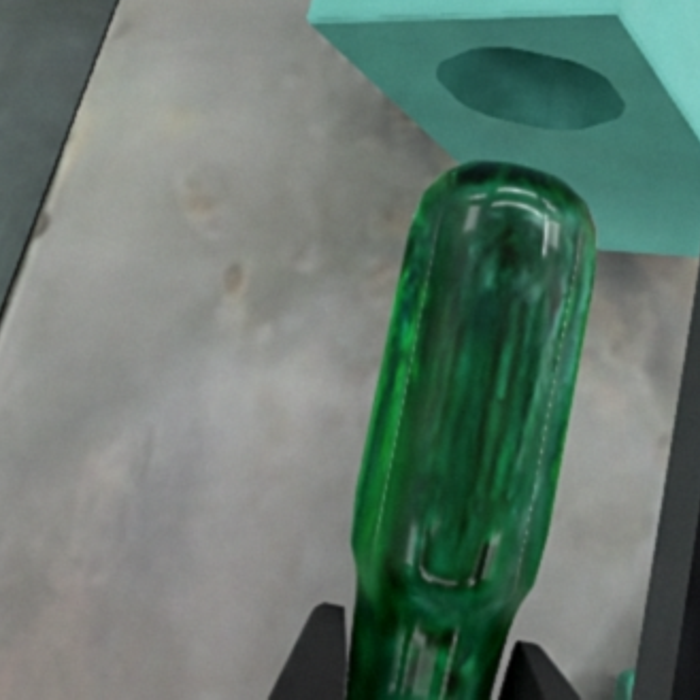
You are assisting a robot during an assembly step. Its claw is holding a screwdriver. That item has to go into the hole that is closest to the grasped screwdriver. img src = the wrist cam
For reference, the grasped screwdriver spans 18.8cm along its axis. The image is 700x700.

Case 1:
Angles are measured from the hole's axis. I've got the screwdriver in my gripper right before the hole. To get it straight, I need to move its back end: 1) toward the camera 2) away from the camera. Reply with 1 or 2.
1

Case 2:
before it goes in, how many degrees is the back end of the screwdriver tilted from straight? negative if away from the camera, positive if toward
-13°

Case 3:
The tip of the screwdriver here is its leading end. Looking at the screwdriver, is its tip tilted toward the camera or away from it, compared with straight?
toward

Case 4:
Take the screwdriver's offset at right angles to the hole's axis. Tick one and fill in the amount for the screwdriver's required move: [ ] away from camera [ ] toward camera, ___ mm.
Away from camera, 2 mm
